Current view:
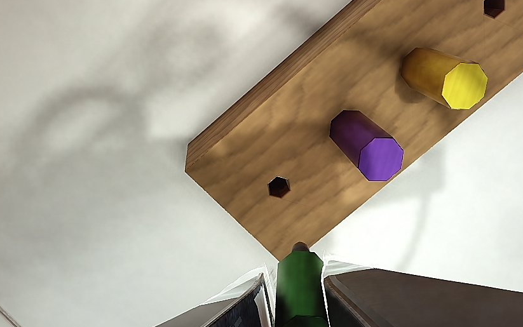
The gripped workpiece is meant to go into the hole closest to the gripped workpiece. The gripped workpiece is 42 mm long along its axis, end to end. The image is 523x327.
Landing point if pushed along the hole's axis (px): [287, 207]
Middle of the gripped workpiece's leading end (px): [299, 244]
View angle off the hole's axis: 24.3°
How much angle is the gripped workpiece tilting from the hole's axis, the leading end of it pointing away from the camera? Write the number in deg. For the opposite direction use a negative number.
8.4
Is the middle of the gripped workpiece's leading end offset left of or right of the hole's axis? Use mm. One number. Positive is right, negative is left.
0
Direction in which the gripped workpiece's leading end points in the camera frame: [-0.02, -0.23, 0.97]
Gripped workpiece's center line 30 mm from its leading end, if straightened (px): [326, 320]
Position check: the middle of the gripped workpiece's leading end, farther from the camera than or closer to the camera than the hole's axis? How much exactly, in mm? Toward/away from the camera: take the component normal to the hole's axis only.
Farther, 7 mm
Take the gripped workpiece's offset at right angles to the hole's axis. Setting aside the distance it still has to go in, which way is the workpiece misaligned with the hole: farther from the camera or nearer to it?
Farther
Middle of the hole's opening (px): [279, 187]
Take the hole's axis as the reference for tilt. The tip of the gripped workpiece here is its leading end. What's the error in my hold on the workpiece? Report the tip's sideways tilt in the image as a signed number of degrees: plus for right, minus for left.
6.2°
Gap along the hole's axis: 22 mm
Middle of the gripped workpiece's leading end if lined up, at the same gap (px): [290, 221]
